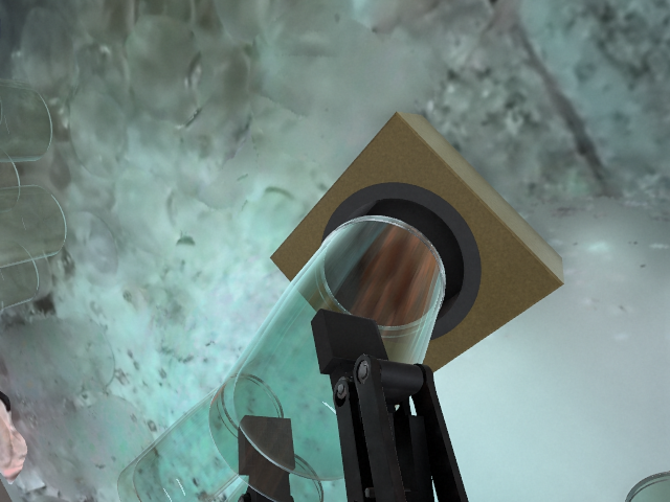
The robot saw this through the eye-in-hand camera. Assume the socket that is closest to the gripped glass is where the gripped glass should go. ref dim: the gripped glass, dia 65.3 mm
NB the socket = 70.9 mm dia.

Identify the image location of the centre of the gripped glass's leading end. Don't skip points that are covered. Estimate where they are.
(380, 275)
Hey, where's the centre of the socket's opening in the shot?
(393, 266)
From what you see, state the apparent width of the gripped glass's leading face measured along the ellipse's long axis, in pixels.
129
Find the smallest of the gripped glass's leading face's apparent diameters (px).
109
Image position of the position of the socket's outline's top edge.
(396, 198)
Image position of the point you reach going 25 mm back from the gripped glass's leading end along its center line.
(366, 300)
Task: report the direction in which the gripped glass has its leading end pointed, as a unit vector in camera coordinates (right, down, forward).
[0.34, -0.41, 0.85]
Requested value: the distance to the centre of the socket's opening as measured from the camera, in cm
22.5 cm
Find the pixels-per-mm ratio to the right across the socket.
1.9
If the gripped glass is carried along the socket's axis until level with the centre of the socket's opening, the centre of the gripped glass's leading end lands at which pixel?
(387, 269)
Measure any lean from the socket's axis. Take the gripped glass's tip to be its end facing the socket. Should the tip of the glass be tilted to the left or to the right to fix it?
The tip should be tilted to the right.
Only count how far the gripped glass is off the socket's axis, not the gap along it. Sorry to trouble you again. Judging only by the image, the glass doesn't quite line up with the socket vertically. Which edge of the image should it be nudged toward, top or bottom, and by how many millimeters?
Top, 2.0 mm
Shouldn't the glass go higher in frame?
Yes
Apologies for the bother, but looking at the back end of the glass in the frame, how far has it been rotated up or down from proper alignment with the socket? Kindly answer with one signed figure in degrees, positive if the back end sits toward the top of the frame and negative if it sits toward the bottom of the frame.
-10°
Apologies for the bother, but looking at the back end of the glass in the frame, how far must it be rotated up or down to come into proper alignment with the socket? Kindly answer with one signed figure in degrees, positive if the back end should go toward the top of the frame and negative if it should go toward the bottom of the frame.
+10°
